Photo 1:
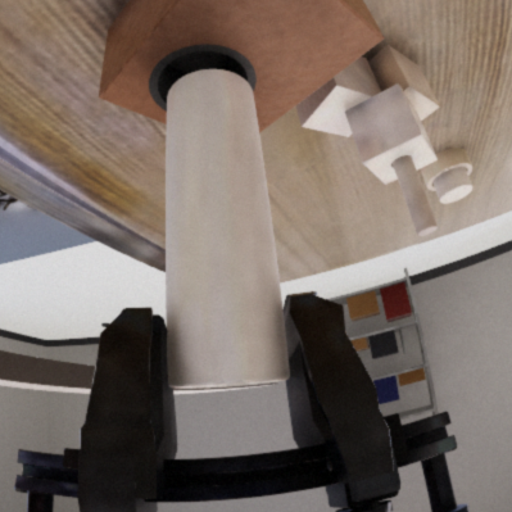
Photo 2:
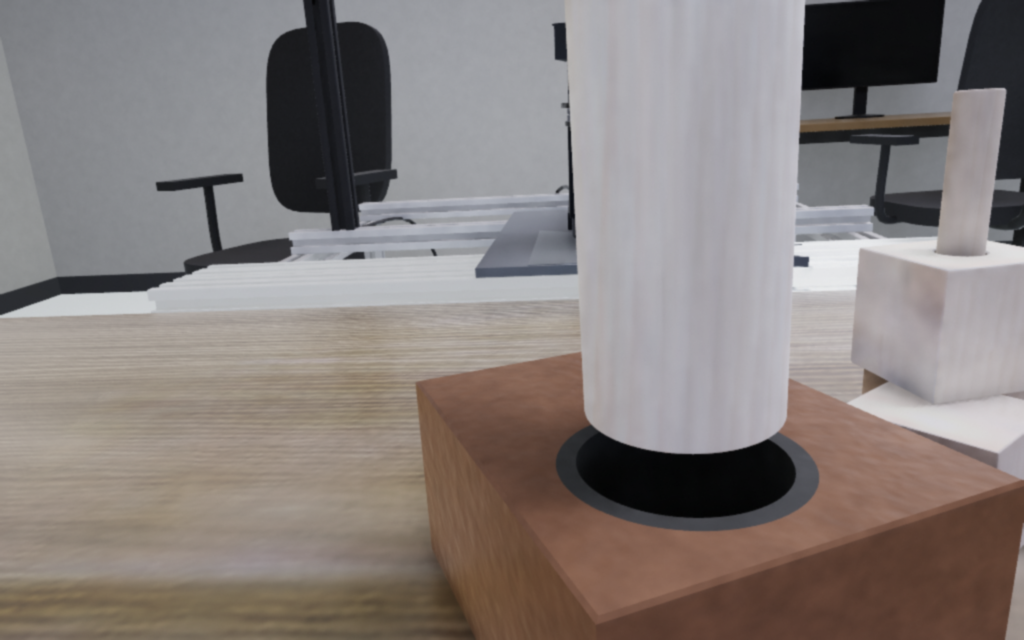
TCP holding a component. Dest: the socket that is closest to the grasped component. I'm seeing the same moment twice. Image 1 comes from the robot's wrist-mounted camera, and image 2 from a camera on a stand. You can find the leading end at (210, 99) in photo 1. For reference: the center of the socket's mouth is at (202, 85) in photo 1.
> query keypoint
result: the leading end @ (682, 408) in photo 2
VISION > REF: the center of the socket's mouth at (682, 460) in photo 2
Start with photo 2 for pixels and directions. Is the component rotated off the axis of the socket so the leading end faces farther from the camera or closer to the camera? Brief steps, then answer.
Leading end at (682, 408)
50 mm back along its center line: (682, 57)
If it were straight, that would be at (685, 58)
The difference has a component of 0.7 px closer to the camera
At about 0.51 px/mm, that's 0.7 / 0.51 = 1.4 mm
Its rear end leans asin(1.4 / 50) = 2° that way, so its leading end points farther from the camera
Answer: Farther

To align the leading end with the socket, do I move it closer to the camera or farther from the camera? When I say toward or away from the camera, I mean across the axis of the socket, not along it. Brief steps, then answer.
Photo 2: leading end at (682, 408), socket at (682, 460)
Photo 1: leading end at (210, 99), socket at (202, 85)
Let g be the gap along the axis, d the offset away from photo 2's camera, and s the offset to the right in photo 2
s ≈ 0.0 mm
In photo 2 it looks 7.8 mm out along the axis: 0.89 g + 0.45 d = 7.8
In photo 1 it looks 2.1 mm across the axis (right is positive): 0.97 d + 0.25 s = 2.1
Solving: g = 7.7 mm, d = 2.2 mm
Answer: Closer
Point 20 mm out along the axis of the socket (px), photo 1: (207, 129)
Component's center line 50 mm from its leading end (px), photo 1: (220, 237)
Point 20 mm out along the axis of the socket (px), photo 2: (683, 334)
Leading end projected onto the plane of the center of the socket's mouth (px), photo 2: (681, 454)
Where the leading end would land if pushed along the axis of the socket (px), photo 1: (208, 83)

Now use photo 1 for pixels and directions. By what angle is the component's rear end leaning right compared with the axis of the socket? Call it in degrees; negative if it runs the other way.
-2
